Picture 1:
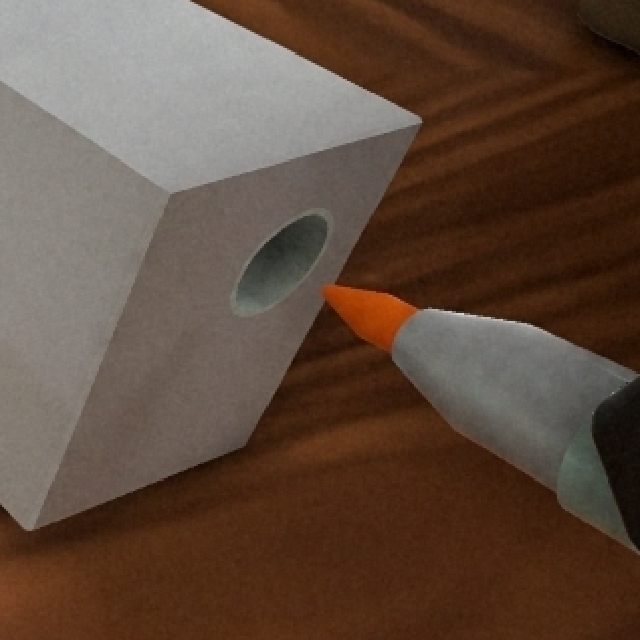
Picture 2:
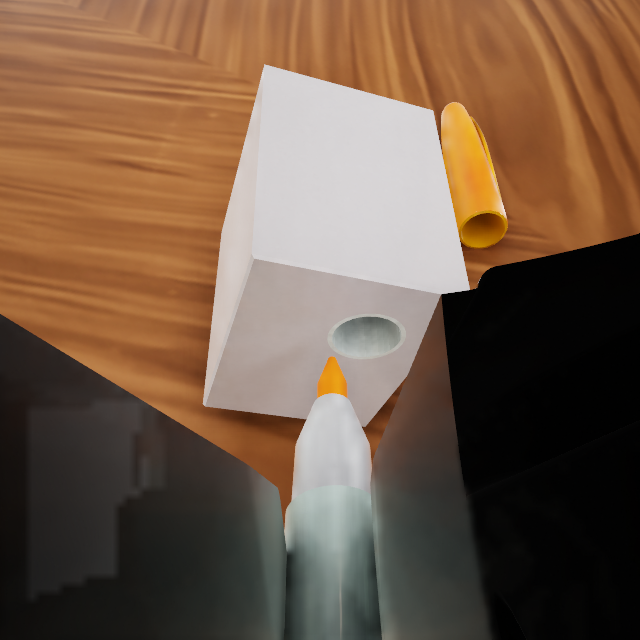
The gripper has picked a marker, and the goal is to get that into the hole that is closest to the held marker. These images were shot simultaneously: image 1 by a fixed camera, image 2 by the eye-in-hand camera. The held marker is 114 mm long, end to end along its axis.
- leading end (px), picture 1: [322, 287]
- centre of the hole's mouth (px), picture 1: [282, 264]
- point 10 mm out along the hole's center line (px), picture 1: [366, 319]
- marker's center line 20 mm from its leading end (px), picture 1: [536, 401]
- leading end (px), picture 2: [332, 356]
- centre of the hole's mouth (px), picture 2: [366, 337]
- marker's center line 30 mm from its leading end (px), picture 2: [331, 547]
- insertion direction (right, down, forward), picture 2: [-0.02, -0.81, 0.59]
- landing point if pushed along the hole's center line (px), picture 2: [330, 310]
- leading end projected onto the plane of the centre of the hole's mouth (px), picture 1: [246, 237]
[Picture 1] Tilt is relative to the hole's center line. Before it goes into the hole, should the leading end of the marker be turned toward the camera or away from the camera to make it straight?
toward
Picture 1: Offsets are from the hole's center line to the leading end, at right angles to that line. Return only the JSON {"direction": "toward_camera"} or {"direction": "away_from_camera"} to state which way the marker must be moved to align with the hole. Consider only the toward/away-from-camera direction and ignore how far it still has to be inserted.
{"direction": "away_from_camera"}
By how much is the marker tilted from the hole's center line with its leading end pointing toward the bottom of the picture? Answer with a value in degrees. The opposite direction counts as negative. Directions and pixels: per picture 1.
+5
